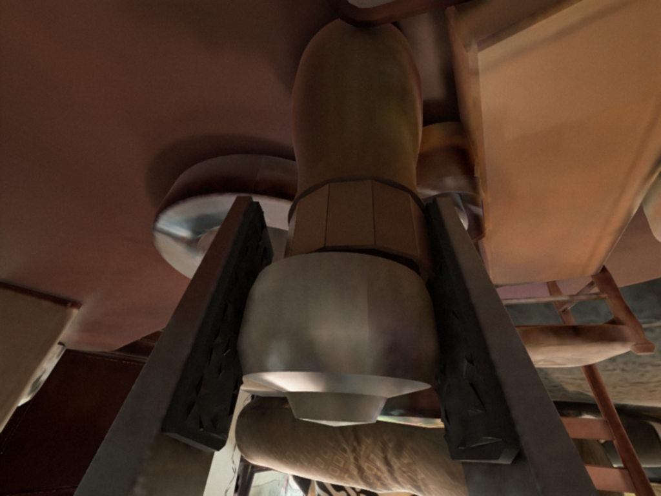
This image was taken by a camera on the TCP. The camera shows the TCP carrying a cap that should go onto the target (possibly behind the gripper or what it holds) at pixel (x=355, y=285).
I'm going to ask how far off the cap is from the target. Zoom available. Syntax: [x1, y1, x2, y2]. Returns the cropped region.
[170, 156, 510, 496]
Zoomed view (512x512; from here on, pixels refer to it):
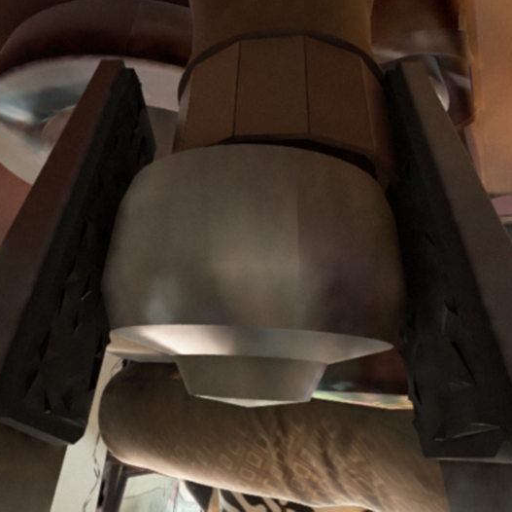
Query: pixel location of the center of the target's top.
[279, 194]
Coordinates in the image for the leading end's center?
[254, 207]
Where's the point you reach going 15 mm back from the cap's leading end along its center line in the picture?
[251, 305]
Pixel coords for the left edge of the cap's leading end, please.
[132, 204]
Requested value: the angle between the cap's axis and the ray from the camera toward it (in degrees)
68
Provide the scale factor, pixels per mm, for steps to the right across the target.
6.1
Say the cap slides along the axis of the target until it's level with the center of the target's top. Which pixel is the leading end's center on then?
[255, 197]
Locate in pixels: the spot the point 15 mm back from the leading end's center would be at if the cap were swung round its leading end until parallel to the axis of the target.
[251, 304]
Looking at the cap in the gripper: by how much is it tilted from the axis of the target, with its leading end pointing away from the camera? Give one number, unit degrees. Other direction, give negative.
-1
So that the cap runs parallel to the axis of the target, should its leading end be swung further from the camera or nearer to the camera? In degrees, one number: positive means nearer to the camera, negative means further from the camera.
-1
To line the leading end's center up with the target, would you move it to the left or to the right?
right
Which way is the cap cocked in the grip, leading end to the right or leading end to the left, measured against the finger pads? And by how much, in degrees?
0°
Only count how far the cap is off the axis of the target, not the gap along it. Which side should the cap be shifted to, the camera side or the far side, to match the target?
The camera side, 1.5 mm.
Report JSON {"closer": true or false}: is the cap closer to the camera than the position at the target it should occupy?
{"closer": false}
